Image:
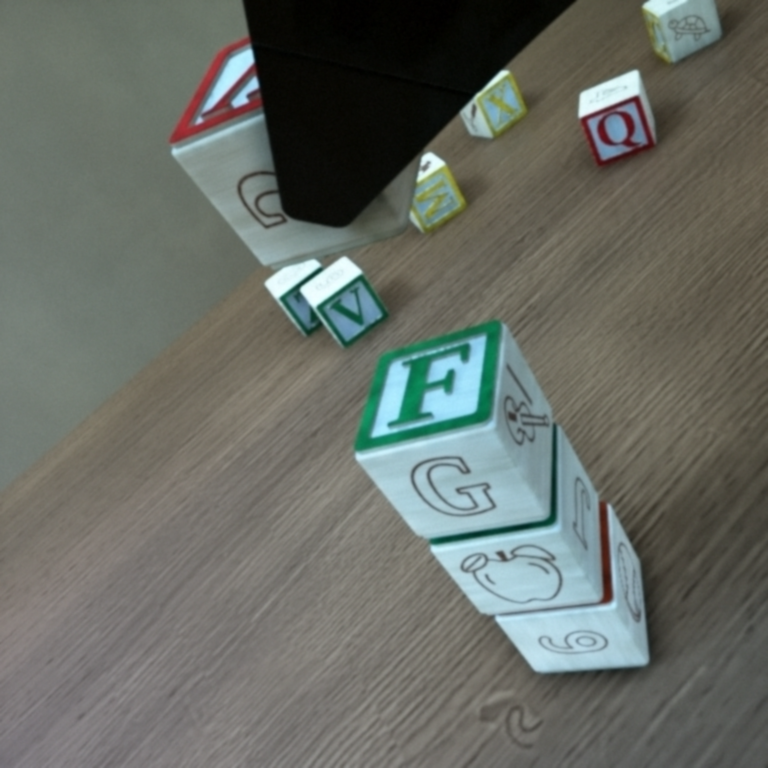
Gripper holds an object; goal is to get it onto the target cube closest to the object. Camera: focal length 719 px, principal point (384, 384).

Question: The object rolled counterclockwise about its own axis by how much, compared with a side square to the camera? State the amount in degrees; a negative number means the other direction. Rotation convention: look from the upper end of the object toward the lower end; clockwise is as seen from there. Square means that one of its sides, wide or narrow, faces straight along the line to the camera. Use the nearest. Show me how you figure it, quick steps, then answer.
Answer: Across its lower end, its midline runs from (288, 221) to (418, 179)
Square to the camera, that would run from (287, 244) to (414, 157)
So it's rolled about 31° clockwise
=> -31

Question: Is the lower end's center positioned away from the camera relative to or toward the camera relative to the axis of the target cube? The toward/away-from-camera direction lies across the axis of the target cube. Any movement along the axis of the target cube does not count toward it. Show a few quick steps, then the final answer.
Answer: Lower end at (350, 201), target cube at (428, 383)
Gap along the axis ≈ 34.1 mm
Pushed straight on, it lands at (430, 331)
Its miss has a component of 42.3 px away from the camera
Scale that way ≈ 2.62 px/mm
Offset = 42.3 / 2.62 = 16.1 mm
=> Away

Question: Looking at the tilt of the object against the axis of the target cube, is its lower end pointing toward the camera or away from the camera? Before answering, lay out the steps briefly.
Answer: Lower end at (350, 201)
10 mm back along its center line: (323, 159)
If it were straight, that would be at (322, 156)
The difference has a component of 2.6 px toward the camera
At about 1.55 px/mm, that's 2.6 / 1.55 = 1.7 mm
Its upper end leans asin(1.7 / 10) = 10° that way, so its lower end points away from the camera
=> Away

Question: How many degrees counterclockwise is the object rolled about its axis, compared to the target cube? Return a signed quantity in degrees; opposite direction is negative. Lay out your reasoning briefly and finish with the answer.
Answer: Across its lower end, its midline runs from (288, 221) to (418, 179)
Matched to the target cube, that would run from (287, 224) to (419, 176)
So it's rolled about 4° clockwise
=> -4
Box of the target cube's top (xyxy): [351, 317, 501, 452]
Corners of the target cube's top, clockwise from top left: (380, 354), (501, 317), (489, 420), (351, 452)
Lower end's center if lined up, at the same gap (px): (339, 246)
